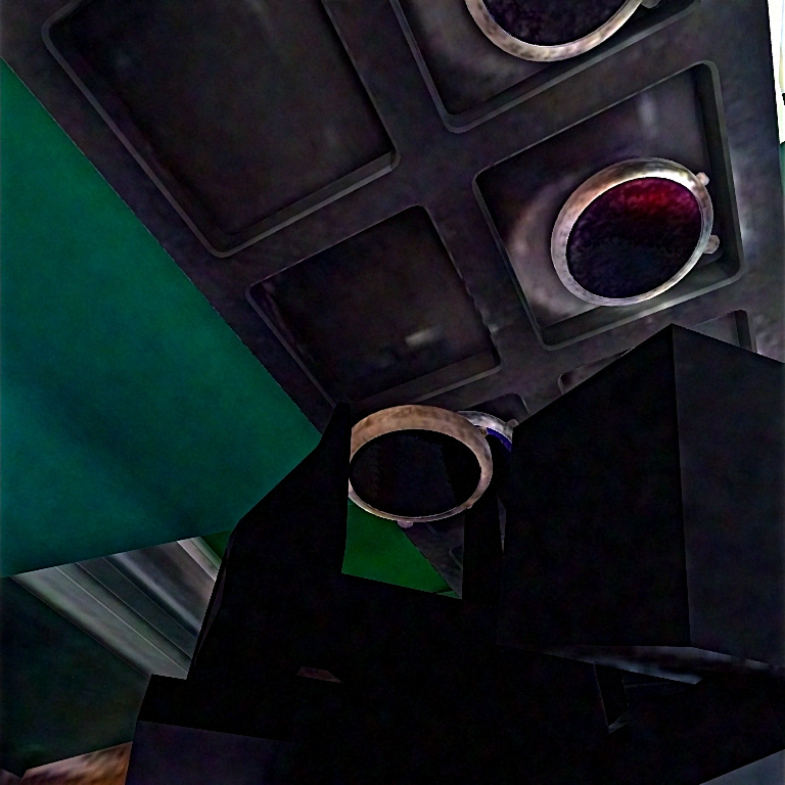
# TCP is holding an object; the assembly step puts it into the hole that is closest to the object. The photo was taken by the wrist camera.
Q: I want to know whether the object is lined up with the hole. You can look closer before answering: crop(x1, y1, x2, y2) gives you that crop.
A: crop(210, 70, 660, 520)
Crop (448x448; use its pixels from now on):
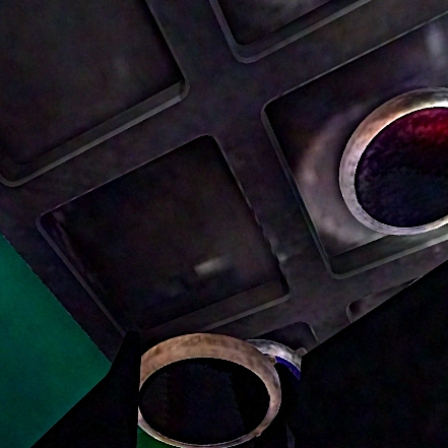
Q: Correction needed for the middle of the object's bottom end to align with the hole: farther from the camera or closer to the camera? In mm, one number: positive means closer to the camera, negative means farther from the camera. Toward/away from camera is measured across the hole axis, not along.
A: 21.3
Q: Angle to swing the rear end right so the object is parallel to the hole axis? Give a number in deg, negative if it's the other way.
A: 1
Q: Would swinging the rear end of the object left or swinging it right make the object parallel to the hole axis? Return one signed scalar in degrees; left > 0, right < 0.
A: -1
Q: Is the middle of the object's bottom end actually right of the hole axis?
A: yes
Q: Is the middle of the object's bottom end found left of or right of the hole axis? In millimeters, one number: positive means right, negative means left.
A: 10.6
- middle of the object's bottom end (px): [203, 385]
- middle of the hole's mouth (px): [170, 260]
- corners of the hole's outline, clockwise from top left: [31, 219], [212, 129], [295, 296], [139, 355]
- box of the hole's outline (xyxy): [31, 129, 295, 355]
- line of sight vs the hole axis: 35°
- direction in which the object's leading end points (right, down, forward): [0.02, -0.65, 0.76]
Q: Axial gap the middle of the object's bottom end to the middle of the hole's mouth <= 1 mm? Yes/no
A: no
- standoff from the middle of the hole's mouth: 35.0 mm
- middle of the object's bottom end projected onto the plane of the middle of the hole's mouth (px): [201, 310]
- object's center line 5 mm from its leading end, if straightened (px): [203, 397]
